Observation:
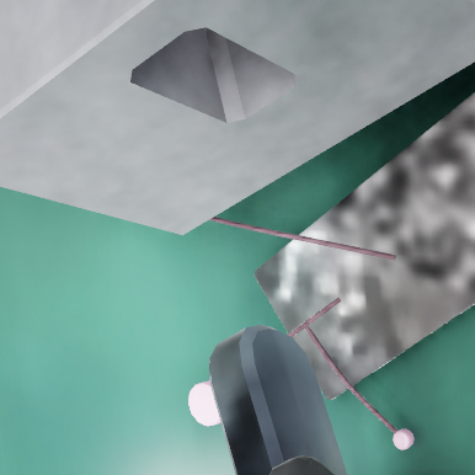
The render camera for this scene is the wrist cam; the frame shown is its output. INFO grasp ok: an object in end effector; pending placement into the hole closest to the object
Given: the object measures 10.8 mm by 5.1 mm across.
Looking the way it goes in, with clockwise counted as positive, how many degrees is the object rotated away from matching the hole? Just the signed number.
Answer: +3.4
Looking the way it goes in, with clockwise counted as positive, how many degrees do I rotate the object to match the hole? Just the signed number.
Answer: -3.4
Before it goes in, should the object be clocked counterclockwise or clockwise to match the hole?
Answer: counterclockwise
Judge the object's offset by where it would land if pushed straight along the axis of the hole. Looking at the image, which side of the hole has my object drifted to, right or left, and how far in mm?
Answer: Left, 2 mm
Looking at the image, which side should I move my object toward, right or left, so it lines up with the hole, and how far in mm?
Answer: Right, 2 mm
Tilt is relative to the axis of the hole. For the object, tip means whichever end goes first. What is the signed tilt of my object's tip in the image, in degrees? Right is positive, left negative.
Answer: -3.8°
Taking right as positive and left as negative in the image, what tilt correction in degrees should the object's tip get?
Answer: 3.8°
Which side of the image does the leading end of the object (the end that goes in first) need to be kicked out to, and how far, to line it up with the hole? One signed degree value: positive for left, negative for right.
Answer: -3.8°
